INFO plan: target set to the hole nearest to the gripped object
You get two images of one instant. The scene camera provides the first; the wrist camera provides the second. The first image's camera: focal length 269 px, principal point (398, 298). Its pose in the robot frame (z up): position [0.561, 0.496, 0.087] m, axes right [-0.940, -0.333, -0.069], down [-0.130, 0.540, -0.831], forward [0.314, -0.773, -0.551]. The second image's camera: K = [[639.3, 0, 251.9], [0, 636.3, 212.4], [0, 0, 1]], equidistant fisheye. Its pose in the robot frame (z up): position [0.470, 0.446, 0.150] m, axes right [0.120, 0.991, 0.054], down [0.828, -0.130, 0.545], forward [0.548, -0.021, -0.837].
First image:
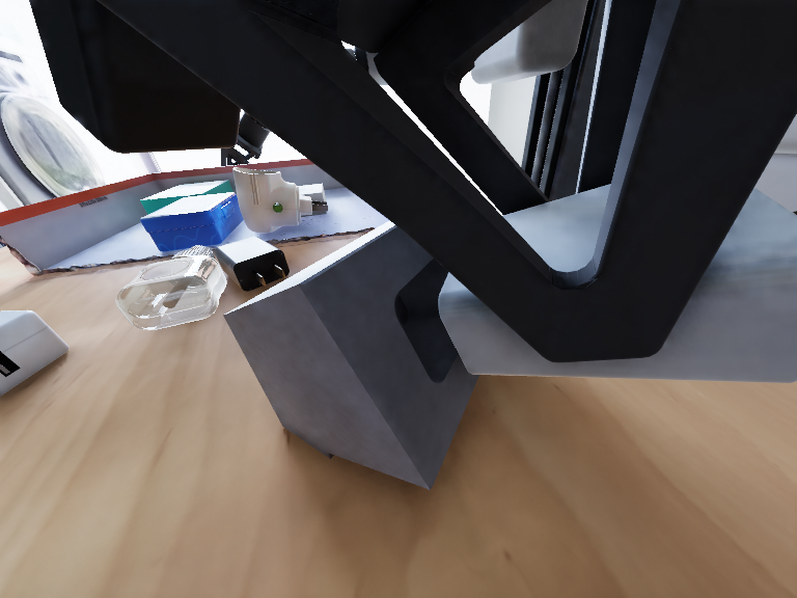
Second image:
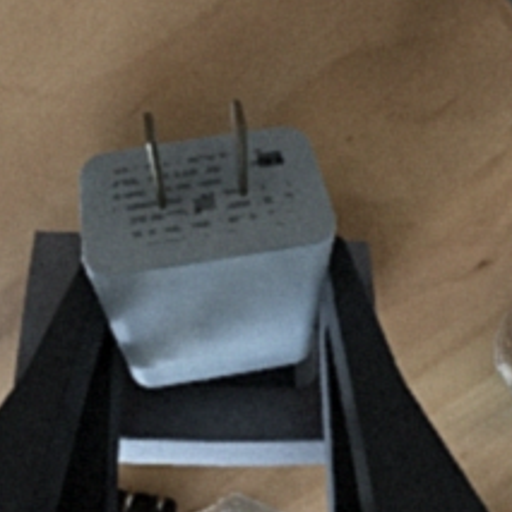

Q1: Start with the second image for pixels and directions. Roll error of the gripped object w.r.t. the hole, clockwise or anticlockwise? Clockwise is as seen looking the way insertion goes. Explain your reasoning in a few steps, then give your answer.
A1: Across its leading end, its midline runs from (128, 339) to (302, 310)
Matched to the hole, that would run from (128, 326) to (304, 324)
So it's rolled about 10° anticlockwise
Answer: Anticlockwise

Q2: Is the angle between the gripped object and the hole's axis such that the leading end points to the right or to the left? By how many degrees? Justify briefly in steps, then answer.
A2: Leading end at (216, 326)
50 mm back along its center line: (201, 186)
If it were straight, that would be at (228, 211)
The difference has a component of 31.5 px to the left
At about 6.57 px/mm, that's 31.5 / 6.57 = 4.8 mm
Its back end leans asin(4.8 / 50) = 6° that way, so its leading end points to the right
Answer: Right, 6 deg

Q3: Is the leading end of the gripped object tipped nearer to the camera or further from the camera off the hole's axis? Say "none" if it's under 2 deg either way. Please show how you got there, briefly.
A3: Leading end at (216, 326)
50 mm back along its center line: (201, 186)
If it were straight, that would be at (228, 211)
The difference has a component of 22.9 px further from the camera
At about 5.59 px/mm, that's 22.9 / 5.59 = 4.1 mm
Its back end leans asin(4.1 / 50) = 5° that way, so its leading end points nearer to the camera
Answer: Nearer

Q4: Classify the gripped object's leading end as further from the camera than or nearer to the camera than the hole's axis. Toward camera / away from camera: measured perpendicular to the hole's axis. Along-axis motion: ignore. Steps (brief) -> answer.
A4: The second image: leading end at (216, 326), hole at (229, 333)
The first image: leading end at (469, 293), hole at (448, 303)
Let g be the gap along the axis, d the offset away from the second image's camera, and s the offset to the right in the second image
s ≈ -3.3 mm
In the second image it looks 1.1 mm out along the axis: 0.34 g + 0.94 d + 0.03 s = 1.1
In the first image it looks 6.2 mm out along the axis: 0.86 g + 0.17 d - 0.49 s = 6.2
Solving: g = 5.5 mm, d = -0.7 mm
Answer: Nearer
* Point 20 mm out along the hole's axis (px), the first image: (523, 289)
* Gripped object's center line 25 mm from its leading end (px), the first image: (580, 276)
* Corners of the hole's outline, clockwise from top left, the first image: (388, 301), (456, 236), (485, 304), (437, 392)
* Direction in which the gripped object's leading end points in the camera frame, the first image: [-0.82, 0.13, 0.56]
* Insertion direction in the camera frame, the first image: [-0.74, 0.17, 0.66]
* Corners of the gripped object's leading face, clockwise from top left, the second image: (123, 291), (290, 264), (315, 360), (134, 391)
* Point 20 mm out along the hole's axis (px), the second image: (235, 300)
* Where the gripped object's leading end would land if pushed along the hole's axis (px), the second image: (215, 334)
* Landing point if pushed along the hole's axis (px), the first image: (452, 296)

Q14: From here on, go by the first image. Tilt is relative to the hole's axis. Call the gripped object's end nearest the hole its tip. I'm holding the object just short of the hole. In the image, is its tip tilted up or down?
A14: Up

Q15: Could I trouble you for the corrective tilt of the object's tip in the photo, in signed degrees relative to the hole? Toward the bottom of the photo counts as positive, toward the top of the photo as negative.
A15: +3°
